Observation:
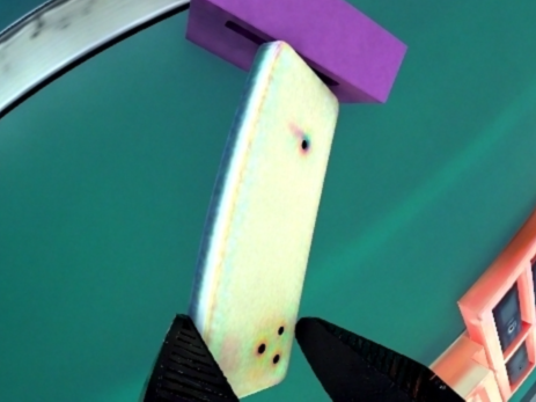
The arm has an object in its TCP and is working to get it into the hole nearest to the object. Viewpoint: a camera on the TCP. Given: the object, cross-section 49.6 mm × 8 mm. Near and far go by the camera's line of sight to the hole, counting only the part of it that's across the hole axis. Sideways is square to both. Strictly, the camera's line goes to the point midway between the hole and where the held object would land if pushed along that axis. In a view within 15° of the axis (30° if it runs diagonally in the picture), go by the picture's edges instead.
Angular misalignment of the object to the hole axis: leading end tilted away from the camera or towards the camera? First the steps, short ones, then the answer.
If it were straight, the object would be seen about 75° from end-on
It's seen about 63° from end-on
Its back end leans 75 - 63 = 12° towards the camera, so its leading end points away from the camera
Answer: away
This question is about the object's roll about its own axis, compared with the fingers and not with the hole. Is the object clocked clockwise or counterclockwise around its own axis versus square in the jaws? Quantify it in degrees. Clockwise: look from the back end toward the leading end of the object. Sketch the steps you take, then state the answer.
Across its leading end, its midline runs from [299, 72] to [316, 71]
Square in the fingers, that would run from [300, 74] to [314, 70]
So it's rolled about 14° clockwise
Answer: clockwise, 14°
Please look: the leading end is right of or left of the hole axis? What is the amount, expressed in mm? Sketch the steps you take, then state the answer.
Leading end at [307, 72], hole at [283, 55]
Gap along the axis ≈ 2.5 mm
Pushed straight in, it lands at [310, 66]
Its miss has a component of 29.2 px right
Scale that way ≈ 2.55 px/mm
Offset = 29.2 / 2.55 = 11.5 mm
Answer: right, 11.5 mm
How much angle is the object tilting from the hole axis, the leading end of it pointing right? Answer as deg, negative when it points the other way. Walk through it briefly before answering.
Leading end at [307, 72]
50 mm back along its center line: [274, 201]
If it were straight, that would be at [254, 193]
The difference has a component of 18.8 px right
At about 2.8 px/mm, that's 18.8 / 2.8 = 6.7 mm
Its back end leans asin(6.7 / 50) = 8° that way, so its leading end points left
Answer: -8
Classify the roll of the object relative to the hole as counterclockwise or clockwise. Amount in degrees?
clockwise, 32°
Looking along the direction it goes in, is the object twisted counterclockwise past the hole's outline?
No.
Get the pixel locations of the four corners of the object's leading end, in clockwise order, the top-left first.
[266, 39], [284, 36], [340, 99], [324, 99]
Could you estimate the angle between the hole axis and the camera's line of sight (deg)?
74°
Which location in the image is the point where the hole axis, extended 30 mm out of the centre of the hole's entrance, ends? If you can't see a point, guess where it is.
[250, 125]
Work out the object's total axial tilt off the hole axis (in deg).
15°
